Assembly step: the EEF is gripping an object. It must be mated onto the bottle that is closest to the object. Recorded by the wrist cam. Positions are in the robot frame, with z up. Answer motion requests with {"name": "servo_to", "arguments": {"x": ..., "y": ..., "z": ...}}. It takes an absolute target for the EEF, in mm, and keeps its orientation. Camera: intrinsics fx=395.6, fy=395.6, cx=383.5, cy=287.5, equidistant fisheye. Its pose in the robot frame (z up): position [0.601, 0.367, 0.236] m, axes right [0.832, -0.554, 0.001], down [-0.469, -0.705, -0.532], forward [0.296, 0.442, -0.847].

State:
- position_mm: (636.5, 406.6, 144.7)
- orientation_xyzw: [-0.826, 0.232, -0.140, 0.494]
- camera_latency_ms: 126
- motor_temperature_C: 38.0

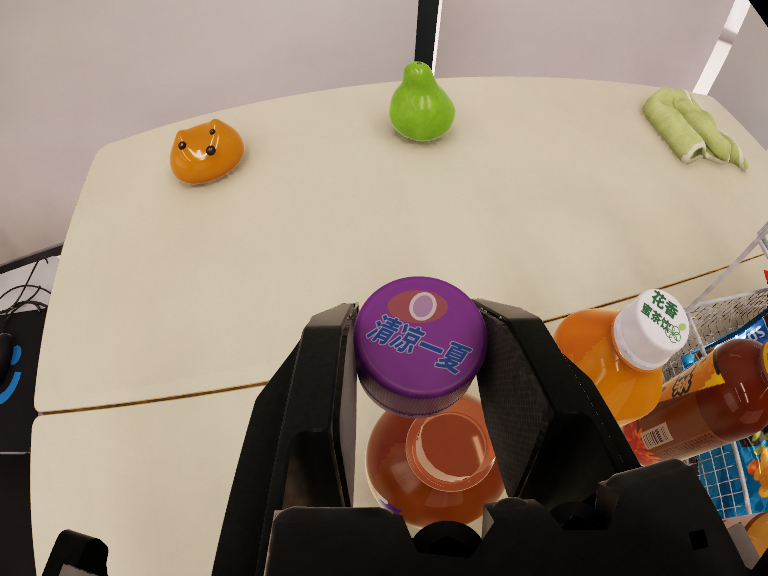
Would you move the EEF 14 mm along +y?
{"name": "servo_to", "arguments": {"x": 636.5, "y": 420.6, "z": 144.7}}
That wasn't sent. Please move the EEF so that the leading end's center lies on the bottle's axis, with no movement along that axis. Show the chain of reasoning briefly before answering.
Now at (636.5, 406.6, 144.7)
Move by (4.4, -21.0, 0.0)
x: 636.5 + 4.4 = 640.9
y: 406.6 - 21.0 = 385.6
z: 144.7 + 0.0 = 144.7
=> {"name": "servo_to", "arguments": {"x": 640.9, "y": 385.6, "z": 144.7}}
